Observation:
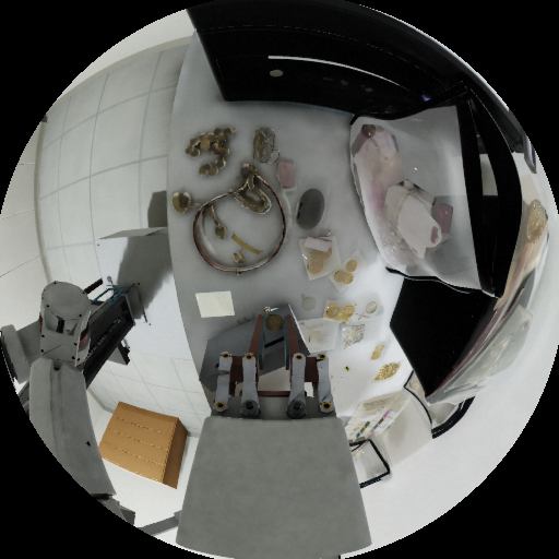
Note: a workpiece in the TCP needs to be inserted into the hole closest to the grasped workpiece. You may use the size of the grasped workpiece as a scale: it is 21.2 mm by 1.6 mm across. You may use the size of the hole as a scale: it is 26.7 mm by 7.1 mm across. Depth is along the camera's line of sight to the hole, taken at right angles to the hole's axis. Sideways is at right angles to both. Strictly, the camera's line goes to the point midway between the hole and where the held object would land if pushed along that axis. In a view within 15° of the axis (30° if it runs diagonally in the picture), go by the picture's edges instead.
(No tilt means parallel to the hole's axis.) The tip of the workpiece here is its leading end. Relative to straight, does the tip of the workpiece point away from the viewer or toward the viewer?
toward
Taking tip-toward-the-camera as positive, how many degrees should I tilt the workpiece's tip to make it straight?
-7 degrees
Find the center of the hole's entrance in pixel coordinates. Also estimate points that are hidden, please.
(274, 342)
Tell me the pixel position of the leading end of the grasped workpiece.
(278, 331)
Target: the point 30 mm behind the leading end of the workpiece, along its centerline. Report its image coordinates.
(266, 308)
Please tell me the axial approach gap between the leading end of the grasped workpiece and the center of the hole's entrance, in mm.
12.3 mm
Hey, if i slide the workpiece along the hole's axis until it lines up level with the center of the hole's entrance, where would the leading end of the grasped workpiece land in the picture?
(283, 338)
